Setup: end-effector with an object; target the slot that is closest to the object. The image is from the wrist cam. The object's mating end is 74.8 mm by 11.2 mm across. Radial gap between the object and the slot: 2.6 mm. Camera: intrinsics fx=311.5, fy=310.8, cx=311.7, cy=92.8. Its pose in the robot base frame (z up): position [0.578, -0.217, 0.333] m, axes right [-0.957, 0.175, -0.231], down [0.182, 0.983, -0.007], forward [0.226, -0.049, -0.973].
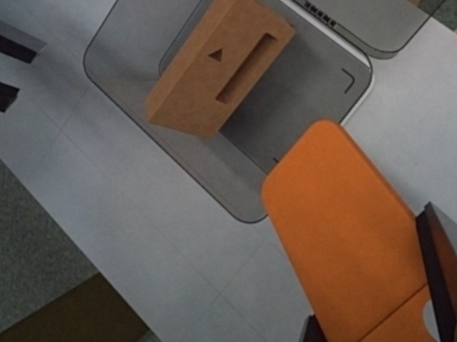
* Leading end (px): [293, 151]
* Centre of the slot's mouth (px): [246, 70]
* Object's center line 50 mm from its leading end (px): [331, 214]
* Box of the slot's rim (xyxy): [214, 31, 279, 105]
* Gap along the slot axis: 106.8 mm
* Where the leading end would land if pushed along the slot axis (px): [246, 70]
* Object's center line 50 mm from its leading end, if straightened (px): [327, 213]
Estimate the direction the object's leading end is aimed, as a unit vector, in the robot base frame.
[0.50, -0.71, -0.50]
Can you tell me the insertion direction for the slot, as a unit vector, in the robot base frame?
[0.47, -0.67, -0.57]
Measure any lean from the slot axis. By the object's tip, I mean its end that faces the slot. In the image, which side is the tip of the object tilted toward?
Left
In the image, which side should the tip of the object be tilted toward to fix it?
Right
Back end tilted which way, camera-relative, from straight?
Away from the camera.
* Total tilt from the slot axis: 5°
